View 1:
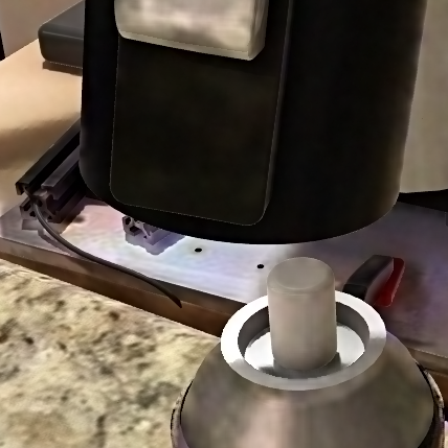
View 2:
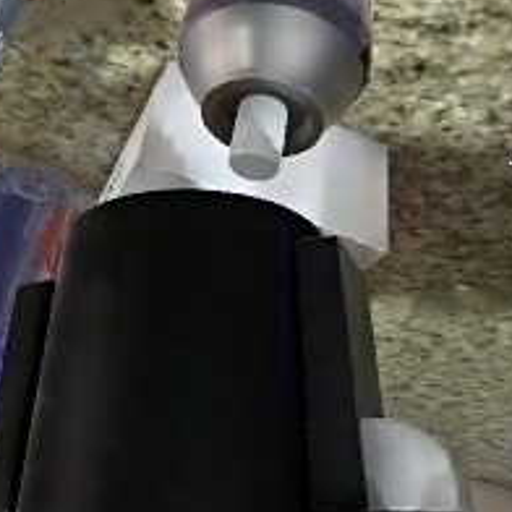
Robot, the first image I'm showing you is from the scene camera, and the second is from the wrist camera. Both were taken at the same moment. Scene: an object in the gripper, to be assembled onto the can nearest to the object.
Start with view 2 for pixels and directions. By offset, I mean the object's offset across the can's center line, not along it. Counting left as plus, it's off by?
8.7 mm

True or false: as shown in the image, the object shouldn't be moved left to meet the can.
True

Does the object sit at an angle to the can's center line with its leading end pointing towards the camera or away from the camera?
towards

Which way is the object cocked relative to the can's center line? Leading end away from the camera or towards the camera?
towards

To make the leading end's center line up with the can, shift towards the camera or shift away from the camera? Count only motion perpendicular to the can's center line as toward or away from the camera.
away

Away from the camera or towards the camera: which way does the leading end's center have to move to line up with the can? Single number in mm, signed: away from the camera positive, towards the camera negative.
3.8
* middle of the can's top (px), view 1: [300, 273]
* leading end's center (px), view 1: [242, 170]
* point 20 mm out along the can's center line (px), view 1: [294, 175]
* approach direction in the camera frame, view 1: [0.01, 0.86, 0.51]
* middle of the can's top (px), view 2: [253, 168]
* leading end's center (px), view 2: [195, 250]
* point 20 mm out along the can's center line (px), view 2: [239, 249]
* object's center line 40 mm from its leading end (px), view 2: [185, 495]
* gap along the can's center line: 24.1 mm
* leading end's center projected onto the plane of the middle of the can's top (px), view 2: [217, 151]
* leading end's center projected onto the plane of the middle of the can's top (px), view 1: [252, 290]
